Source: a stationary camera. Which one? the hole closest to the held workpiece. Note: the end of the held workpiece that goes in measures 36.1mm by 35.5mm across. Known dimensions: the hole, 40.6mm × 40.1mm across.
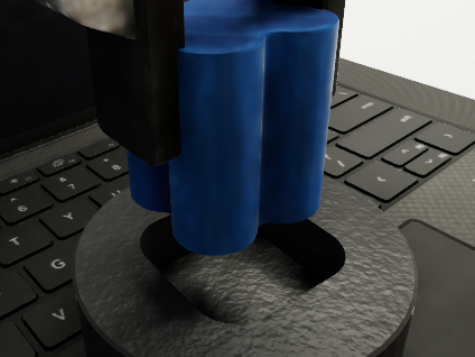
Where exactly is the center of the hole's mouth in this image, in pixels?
x=239, y=245

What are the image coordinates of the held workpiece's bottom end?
x=222, y=195

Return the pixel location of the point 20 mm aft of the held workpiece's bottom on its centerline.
x=222, y=116

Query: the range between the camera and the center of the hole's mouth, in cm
13.6 cm

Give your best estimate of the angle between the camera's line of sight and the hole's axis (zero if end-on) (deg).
50

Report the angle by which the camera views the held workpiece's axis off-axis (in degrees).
57

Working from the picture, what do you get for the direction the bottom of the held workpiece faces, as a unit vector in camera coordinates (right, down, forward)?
[0.04, 0.86, 0.50]

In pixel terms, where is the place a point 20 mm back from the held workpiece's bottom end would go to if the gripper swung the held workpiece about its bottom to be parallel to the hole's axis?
x=222, y=117

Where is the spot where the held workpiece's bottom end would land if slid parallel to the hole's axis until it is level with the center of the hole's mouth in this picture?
x=222, y=241

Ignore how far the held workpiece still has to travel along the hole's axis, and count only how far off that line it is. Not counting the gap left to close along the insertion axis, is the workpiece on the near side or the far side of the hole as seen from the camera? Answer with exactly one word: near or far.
far

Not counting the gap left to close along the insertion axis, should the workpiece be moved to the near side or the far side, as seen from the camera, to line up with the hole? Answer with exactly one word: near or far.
near

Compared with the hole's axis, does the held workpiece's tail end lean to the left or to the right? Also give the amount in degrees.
0 degrees

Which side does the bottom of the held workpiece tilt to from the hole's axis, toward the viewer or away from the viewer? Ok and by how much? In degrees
1 degree toward

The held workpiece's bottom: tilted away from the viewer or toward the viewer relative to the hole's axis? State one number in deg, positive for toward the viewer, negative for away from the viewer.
1

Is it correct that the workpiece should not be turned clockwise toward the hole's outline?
Yes
